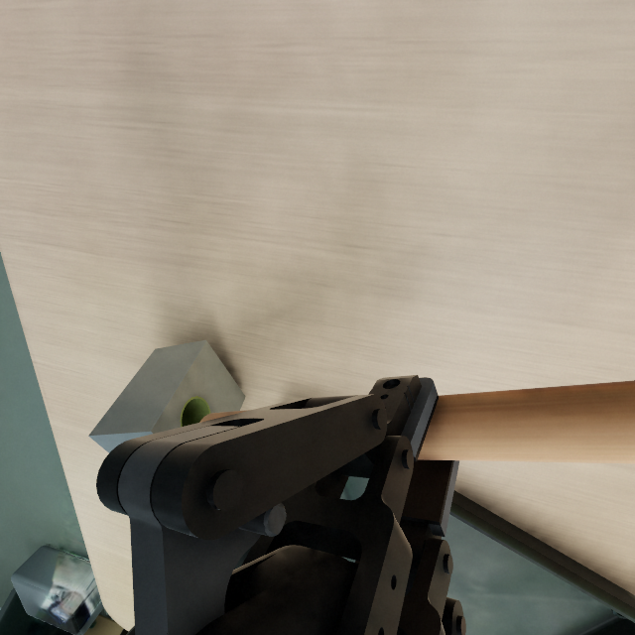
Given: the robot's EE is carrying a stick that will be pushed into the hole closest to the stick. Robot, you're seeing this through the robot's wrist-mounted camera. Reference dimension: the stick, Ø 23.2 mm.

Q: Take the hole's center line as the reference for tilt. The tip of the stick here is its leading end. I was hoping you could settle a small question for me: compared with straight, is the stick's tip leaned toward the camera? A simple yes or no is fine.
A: No
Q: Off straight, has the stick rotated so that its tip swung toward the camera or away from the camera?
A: Away from the camera
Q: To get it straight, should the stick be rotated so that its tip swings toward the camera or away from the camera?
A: Toward the camera
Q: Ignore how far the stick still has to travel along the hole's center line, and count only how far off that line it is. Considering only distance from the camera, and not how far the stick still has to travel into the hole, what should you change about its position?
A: Move it farther from the camera
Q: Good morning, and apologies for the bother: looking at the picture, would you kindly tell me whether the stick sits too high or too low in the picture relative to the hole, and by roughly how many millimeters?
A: Too low, by 8.9 mm
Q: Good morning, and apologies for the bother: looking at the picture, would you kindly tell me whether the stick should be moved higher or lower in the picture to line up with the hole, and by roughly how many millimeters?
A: Higher, by 8.9 mm
